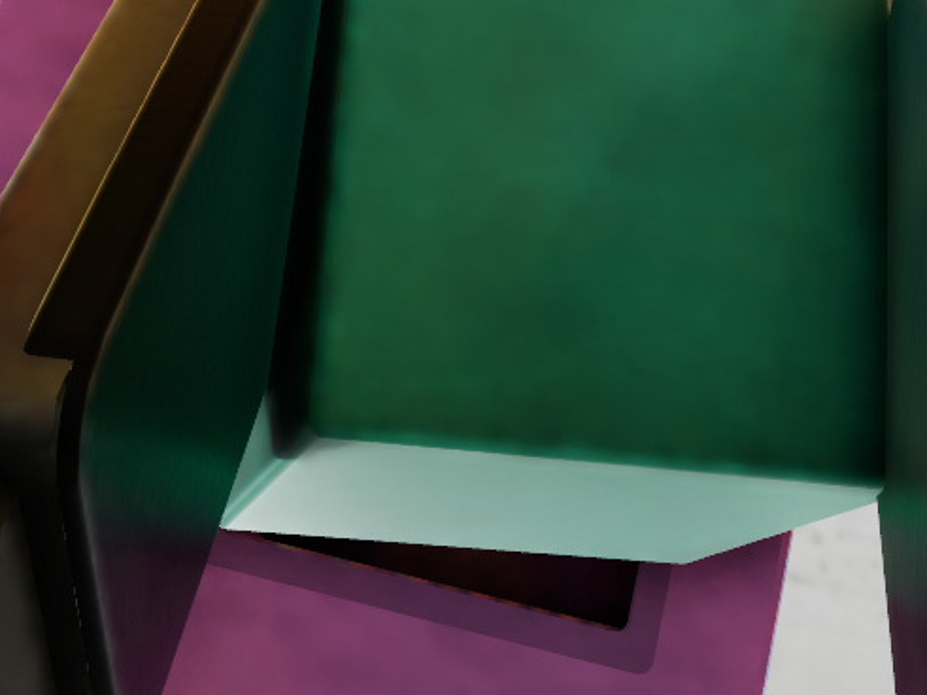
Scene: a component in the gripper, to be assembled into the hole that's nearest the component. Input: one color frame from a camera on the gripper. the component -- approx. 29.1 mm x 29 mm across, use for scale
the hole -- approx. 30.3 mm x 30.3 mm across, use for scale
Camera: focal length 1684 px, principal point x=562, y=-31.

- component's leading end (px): x=472, y=305
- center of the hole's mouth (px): x=455, y=344
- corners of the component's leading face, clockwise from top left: x=266, y=57, x=686, y=121, x=688, y=566, x=211, y=529
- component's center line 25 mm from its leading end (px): x=607, y=180
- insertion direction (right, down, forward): [0.12, 0.37, 0.92]
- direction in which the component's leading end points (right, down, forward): [-0.32, 0.42, 0.85]
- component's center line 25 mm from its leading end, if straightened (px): x=384, y=211
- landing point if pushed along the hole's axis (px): x=494, y=329

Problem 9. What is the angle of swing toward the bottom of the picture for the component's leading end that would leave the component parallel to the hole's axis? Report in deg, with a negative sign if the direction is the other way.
-4

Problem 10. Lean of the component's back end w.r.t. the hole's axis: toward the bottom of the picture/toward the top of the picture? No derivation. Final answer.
up

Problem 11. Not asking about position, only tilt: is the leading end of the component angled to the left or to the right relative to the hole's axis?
left

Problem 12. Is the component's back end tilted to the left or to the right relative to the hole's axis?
right

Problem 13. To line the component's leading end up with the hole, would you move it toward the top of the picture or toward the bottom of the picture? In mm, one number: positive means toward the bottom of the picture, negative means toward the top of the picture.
0.9

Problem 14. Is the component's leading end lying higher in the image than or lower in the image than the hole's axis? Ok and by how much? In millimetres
higher, 0.9 mm

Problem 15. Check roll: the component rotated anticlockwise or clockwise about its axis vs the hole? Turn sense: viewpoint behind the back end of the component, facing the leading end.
anticlockwise

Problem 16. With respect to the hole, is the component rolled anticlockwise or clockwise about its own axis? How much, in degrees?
anticlockwise, 11 degrees
